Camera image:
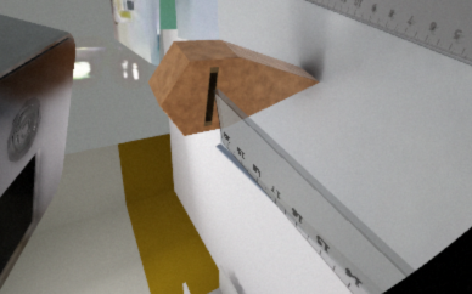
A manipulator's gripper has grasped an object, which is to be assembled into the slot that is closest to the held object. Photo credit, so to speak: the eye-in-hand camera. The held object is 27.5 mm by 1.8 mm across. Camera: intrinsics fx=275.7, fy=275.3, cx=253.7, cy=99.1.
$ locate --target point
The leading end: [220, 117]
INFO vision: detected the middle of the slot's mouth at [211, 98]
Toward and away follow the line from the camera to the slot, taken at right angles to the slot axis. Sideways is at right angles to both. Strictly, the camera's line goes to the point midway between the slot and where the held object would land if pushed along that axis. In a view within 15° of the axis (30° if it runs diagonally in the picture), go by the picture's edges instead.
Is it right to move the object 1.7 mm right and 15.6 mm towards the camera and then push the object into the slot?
No. That move goes the wrong way. Tilt the object's back end 6° left, pivoting on its leading end. Twist it 14° clockwise, as seen from its back end. Shift the object 1.7 mm right and 15.6 mm away from the camera. Then slide it straight in.
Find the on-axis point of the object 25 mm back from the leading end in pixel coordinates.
[258, 157]
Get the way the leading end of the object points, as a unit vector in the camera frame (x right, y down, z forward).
[-0.58, -0.48, 0.66]
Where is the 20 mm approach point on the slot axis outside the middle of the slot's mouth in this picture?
[228, 122]
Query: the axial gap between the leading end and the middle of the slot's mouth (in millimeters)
30.0 mm
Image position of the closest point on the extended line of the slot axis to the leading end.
[238, 135]
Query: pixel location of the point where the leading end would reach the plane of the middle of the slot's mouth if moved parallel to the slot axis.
[193, 79]
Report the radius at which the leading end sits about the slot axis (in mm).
15.7 mm
